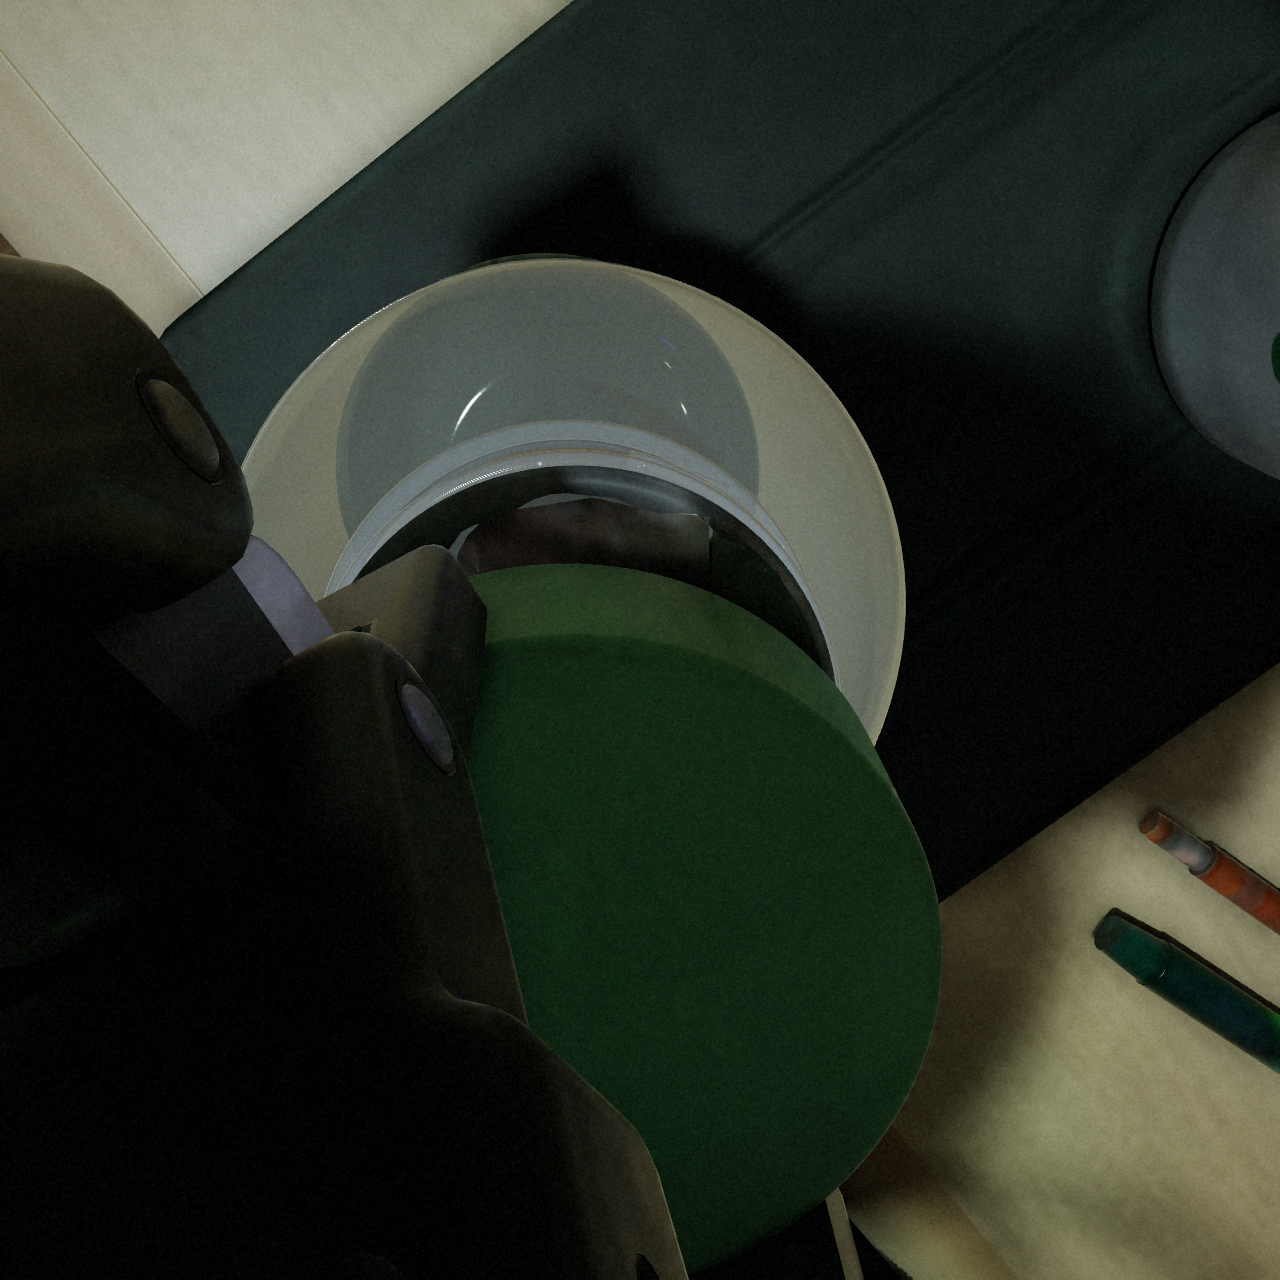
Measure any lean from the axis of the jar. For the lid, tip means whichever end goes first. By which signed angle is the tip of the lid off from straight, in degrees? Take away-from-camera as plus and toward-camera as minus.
-4°

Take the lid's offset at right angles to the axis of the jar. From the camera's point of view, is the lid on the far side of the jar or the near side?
The far side

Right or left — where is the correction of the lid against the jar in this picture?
Right

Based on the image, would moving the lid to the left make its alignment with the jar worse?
Yes
